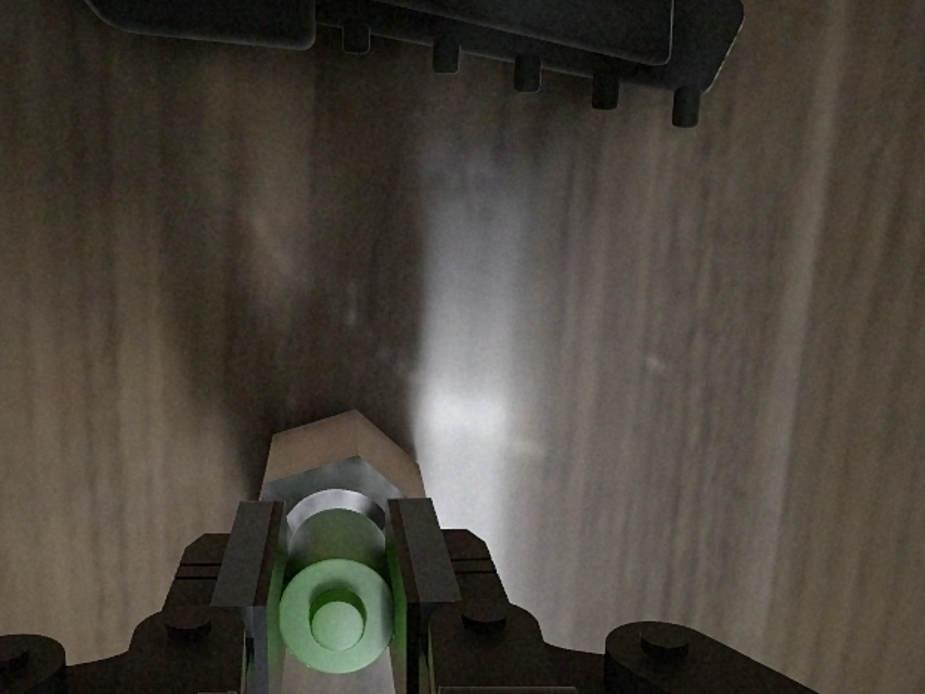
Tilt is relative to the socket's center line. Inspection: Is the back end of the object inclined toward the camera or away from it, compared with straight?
The back end is inclined 6° toward the camera.
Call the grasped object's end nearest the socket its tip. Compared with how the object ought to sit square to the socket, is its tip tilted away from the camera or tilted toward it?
Away from the camera
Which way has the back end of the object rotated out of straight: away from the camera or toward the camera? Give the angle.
Toward the camera, 6°
